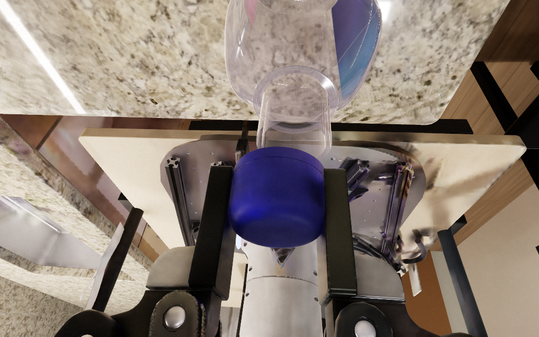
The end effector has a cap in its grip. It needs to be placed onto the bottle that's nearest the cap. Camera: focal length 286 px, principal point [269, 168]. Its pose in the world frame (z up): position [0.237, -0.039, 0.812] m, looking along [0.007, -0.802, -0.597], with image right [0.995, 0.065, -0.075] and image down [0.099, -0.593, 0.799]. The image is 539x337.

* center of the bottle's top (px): [293, 144]

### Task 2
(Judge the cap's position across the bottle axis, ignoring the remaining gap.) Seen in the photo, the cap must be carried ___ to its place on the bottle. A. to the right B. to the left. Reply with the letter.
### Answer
A

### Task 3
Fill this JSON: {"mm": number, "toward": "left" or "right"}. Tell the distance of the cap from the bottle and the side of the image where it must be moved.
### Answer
{"mm": 4.2, "toward": "right"}

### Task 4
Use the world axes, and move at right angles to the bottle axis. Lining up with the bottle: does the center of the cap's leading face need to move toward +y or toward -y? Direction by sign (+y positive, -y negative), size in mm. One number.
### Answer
6.4
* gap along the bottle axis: 9.0 mm

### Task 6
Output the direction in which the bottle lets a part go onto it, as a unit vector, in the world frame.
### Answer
[0.00, 0.00, -1.00]
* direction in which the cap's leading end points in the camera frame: [0.07, -0.80, 0.60]

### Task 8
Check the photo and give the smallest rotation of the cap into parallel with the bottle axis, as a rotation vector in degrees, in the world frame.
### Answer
[0, 0, 0]
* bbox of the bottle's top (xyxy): [256, 116, 332, 167]
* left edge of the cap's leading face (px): [234, 174]
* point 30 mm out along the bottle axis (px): [290, 226]
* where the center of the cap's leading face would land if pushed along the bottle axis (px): [280, 155]

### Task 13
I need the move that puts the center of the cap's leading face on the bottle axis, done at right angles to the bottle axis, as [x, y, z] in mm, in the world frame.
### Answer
[3.6, 6.4, 0.0]

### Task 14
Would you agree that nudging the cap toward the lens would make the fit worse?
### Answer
No

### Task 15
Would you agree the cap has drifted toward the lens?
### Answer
No
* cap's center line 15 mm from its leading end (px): [277, 216]

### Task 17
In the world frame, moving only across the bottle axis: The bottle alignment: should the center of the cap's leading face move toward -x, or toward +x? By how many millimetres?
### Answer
3.6 mm +x
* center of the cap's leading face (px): [279, 176]
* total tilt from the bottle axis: 0°
